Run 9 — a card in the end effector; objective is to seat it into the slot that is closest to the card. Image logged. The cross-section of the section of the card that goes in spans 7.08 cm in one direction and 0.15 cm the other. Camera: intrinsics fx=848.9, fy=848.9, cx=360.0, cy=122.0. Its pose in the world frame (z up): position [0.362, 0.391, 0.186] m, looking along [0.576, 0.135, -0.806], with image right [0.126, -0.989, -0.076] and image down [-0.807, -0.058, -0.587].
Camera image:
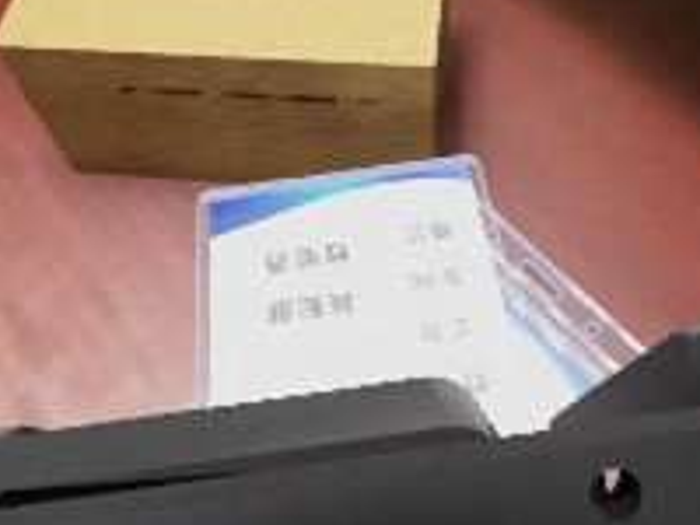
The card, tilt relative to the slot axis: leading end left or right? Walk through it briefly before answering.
Leading end at (337, 172)
50 mm back along its center line: (361, 356)
If it were straight, that would be at (305, 366)
The difference has a component of 50.3 px right
At about 4.63 px/mm, that's 50.3 / 4.63 = 10.9 mm
Its rear end leans asin(10.9 / 50) = 13° that way, so its leading end points left
Answer: left
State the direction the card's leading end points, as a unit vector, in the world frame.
[0.96, 0.25, -0.08]
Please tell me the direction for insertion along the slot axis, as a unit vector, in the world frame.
[1.00, 0.00, 0.00]
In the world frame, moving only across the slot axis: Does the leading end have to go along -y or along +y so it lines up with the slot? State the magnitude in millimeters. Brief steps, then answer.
Move right ≈ -26.8 mm, along [0.00, -0.97, -0.26]
Move to the far side ≈ 4.3 mm, along [0.00, 0.26, -0.97]
y: -26.8 × -0.97 + 4.3 × 0.26 = 27.1 mm
Answer: +y, 27.1 mm
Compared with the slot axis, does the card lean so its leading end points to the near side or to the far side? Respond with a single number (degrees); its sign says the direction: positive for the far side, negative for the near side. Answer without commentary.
8
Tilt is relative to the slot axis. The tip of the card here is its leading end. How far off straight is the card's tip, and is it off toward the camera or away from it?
8°, away from the camera
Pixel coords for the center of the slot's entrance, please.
(247, 95)
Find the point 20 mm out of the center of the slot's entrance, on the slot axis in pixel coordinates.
(231, 158)
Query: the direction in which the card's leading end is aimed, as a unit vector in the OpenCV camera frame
[-0.12, -0.75, 0.66]
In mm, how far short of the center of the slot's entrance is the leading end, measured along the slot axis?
20.5 mm
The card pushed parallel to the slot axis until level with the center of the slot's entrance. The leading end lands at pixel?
(348, 107)
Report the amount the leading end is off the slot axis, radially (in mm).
27.1 mm
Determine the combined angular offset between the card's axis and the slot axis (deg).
15°
